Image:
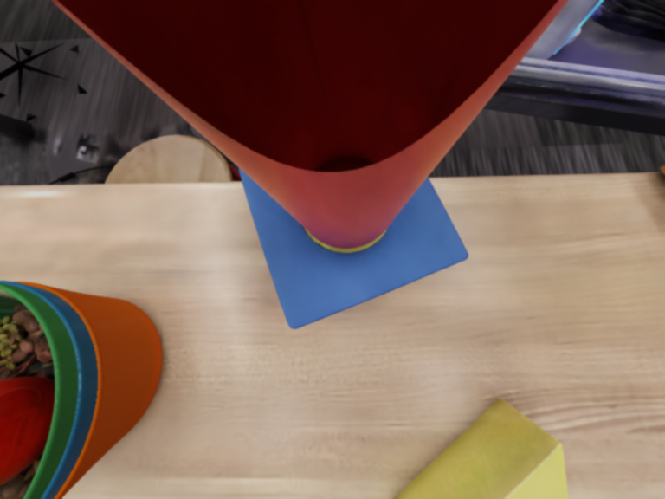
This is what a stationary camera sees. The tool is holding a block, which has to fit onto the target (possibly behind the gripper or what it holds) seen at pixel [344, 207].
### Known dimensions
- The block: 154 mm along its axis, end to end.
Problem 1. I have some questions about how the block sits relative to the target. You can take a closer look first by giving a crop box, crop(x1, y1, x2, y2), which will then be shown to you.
crop(120, 0, 520, 400)
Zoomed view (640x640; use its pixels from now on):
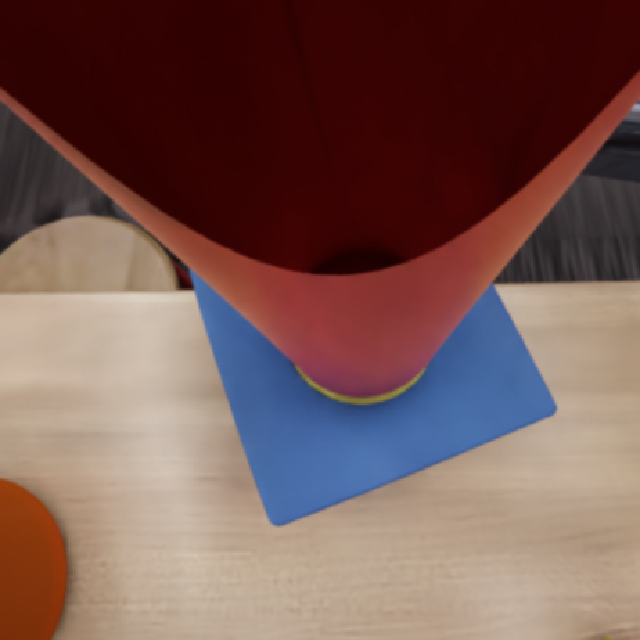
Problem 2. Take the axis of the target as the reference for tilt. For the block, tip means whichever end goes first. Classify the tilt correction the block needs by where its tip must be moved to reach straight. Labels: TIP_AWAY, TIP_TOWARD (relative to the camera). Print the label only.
TIP_TOWARD
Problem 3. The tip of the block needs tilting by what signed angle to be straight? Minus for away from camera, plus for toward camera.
+3°
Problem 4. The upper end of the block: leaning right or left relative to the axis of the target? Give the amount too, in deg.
4° left
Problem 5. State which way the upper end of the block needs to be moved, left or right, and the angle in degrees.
Right, 4 degrees
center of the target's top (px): (359, 332)
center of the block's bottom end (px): (360, 322)
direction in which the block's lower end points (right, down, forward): [0.10, 0.15, 0.98]
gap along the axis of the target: 5.5 mm
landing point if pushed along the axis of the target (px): (360, 331)
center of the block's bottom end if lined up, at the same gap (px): (360, 323)
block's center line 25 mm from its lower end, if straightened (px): (367, 255)
